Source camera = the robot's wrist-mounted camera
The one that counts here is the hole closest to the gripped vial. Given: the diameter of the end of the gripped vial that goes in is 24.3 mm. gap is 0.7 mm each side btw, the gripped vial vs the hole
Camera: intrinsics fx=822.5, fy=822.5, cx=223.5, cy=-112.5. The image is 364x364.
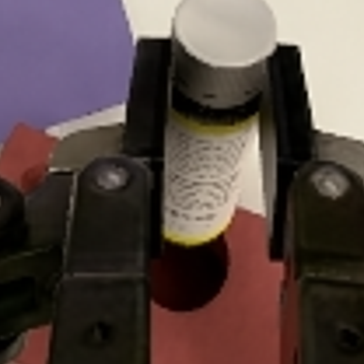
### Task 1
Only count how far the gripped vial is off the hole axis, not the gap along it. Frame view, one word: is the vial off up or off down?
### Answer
up

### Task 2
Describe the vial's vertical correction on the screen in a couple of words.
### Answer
Move it down

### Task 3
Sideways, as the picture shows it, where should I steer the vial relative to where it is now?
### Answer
Further left

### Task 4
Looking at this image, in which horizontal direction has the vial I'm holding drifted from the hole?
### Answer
To the right.

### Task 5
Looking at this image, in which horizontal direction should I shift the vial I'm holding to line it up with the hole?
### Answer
To the left.

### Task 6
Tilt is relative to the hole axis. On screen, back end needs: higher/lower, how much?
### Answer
Lower, 9°

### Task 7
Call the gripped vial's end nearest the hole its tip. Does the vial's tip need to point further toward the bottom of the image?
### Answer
No

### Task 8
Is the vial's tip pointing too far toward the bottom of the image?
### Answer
Yes

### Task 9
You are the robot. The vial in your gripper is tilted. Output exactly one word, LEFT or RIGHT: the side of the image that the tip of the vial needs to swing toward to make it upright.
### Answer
RIGHT
